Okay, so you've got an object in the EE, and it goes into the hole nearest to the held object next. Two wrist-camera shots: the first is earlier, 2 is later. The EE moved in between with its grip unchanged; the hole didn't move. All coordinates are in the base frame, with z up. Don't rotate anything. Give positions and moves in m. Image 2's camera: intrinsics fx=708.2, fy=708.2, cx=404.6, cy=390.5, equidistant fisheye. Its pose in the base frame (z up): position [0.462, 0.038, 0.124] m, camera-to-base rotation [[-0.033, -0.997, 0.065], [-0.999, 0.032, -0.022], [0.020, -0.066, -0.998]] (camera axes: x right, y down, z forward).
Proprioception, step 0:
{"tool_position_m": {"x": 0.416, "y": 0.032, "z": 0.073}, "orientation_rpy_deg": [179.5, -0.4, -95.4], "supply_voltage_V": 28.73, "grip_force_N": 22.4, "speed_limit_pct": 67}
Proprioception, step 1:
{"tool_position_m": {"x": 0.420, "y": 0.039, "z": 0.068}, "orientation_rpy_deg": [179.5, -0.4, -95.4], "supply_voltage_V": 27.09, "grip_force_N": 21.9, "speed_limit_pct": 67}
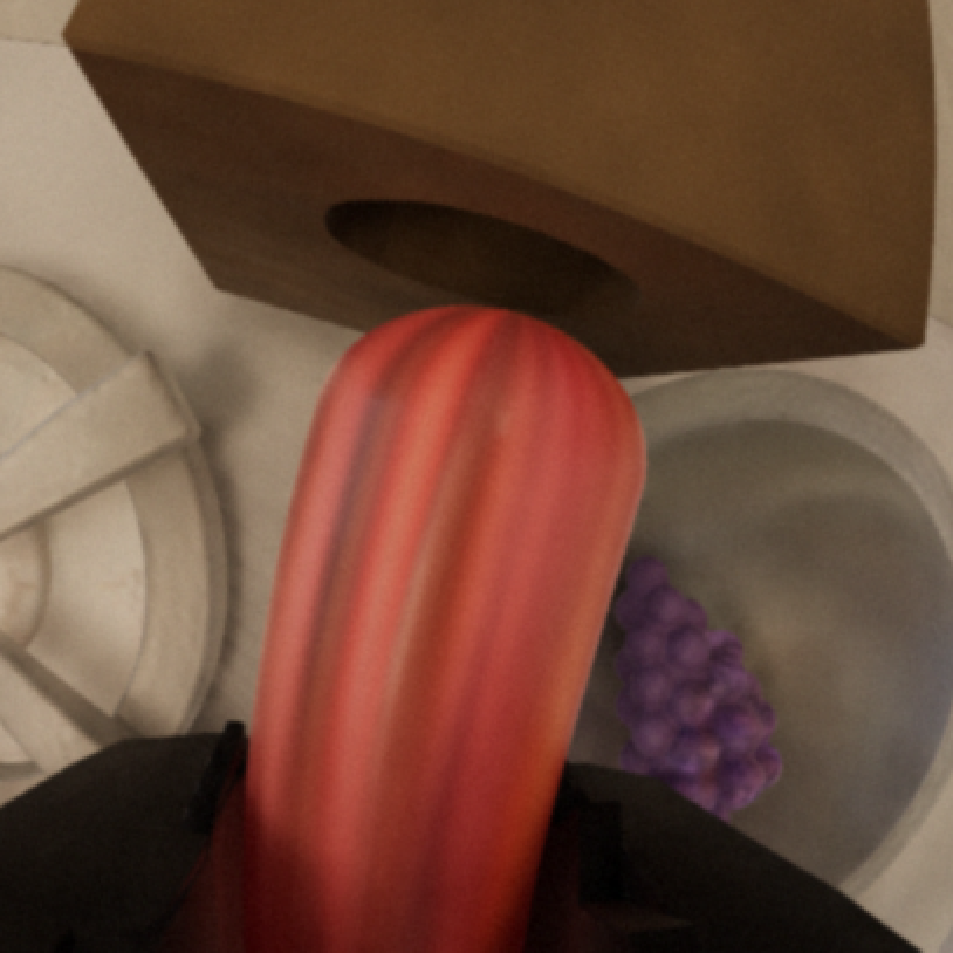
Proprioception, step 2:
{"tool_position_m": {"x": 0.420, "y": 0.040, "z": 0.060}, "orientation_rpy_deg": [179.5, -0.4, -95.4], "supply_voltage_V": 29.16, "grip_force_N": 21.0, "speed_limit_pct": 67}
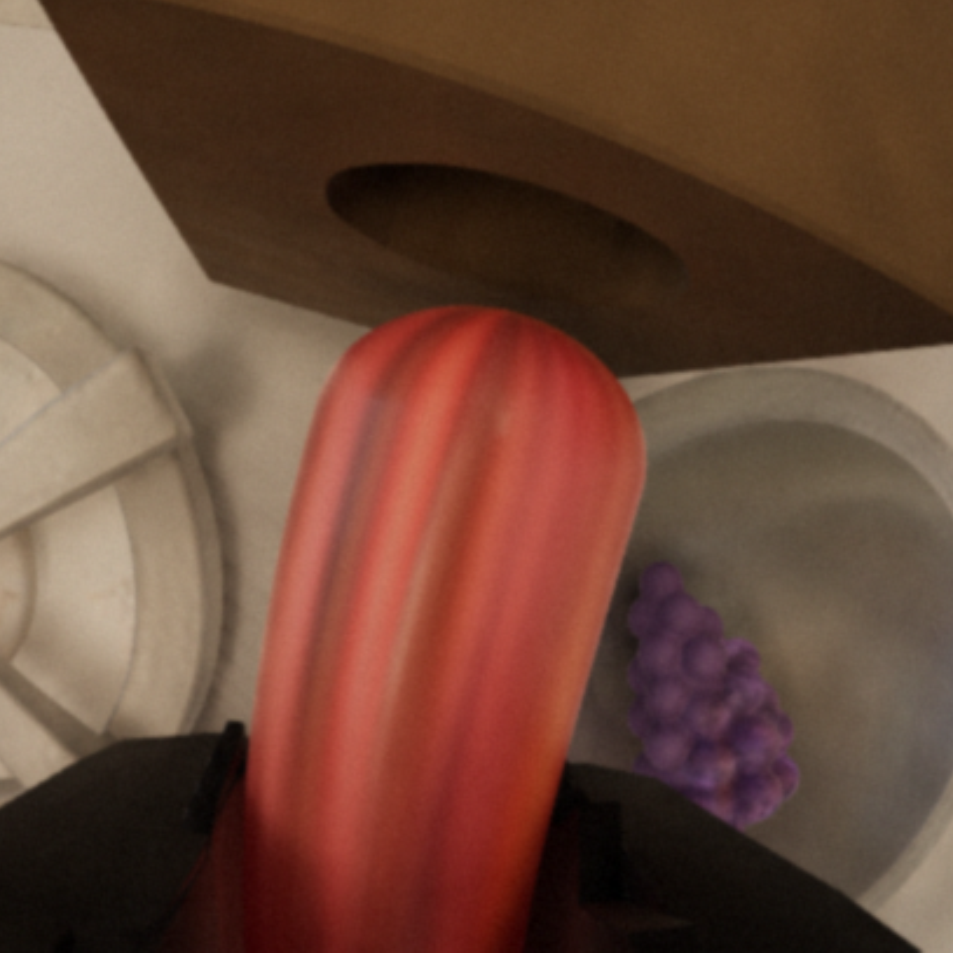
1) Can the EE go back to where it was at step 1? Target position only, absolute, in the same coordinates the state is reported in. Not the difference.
{"x": 0.420, "y": 0.039, "z": 0.068}
